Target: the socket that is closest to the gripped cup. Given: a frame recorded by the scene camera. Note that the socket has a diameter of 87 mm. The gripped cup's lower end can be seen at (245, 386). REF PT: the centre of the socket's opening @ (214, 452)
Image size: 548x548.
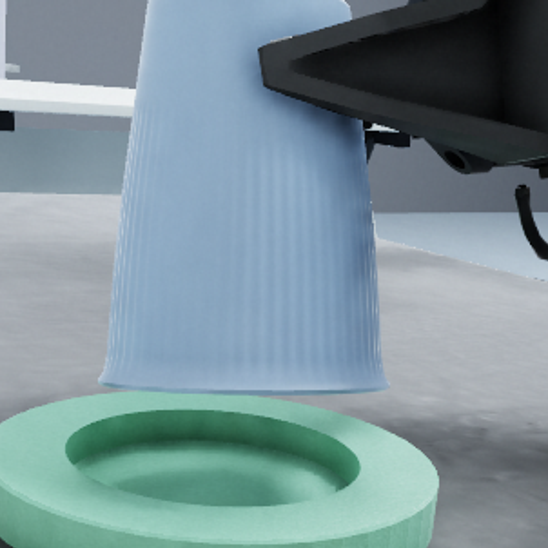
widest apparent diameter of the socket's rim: 296 px
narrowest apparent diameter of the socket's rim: 95 px
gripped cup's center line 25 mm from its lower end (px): (246, 300)
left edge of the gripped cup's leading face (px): (99, 385)
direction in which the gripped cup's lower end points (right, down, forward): [-0.01, 0.99, 0.10]
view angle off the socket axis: 71°
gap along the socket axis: 21.2 mm
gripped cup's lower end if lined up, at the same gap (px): (219, 384)

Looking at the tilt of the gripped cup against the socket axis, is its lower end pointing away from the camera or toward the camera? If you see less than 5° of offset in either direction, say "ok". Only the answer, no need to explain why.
toward

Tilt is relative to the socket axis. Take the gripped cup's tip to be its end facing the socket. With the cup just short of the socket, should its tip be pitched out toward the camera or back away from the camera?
Back away from the camera

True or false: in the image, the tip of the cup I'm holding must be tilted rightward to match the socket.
False

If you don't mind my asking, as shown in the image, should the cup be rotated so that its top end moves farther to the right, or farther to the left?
Its top end should move 4° farther to the right.
